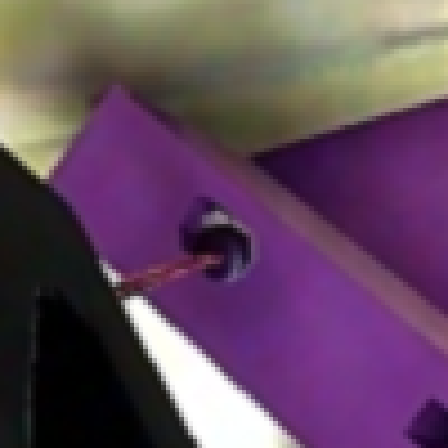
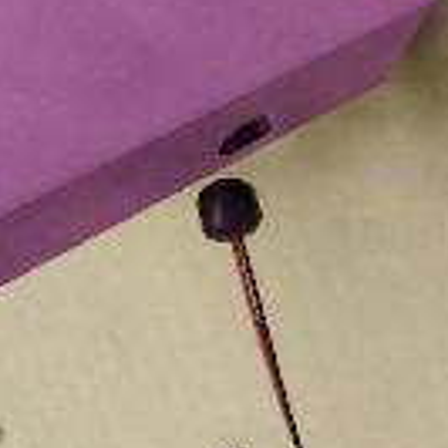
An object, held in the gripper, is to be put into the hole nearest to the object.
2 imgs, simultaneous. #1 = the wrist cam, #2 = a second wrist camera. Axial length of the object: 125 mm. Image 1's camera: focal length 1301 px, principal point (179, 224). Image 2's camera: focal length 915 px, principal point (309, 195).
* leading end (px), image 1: (229, 246)
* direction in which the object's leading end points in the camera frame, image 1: [0.28, -0.05, 0.96]
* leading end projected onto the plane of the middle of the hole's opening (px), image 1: (244, 253)
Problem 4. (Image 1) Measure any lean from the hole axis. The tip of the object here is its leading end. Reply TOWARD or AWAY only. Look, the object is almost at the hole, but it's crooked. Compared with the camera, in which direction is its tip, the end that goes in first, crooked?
AWAY
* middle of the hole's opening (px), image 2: (249, 133)
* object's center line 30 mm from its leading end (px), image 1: (142, 270)
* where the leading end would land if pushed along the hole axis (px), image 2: (204, 160)
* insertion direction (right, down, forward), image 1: [0.47, 0.20, 0.86]
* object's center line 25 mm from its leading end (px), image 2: (298, 419)
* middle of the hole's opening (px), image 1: (204, 231)
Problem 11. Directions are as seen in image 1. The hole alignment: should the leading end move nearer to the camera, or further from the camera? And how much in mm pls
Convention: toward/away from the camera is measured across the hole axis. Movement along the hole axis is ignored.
further, 6 mm
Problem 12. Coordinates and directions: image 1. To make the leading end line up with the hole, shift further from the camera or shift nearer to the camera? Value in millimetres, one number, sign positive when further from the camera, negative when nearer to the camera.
6
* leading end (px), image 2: (223, 188)
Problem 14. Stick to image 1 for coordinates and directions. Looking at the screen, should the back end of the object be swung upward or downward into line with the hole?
upward
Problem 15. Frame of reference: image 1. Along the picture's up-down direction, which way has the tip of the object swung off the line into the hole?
Upward
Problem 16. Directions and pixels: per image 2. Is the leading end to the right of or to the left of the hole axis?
left
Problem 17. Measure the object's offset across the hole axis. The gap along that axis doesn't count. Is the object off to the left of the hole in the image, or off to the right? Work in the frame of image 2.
It's off to the left.
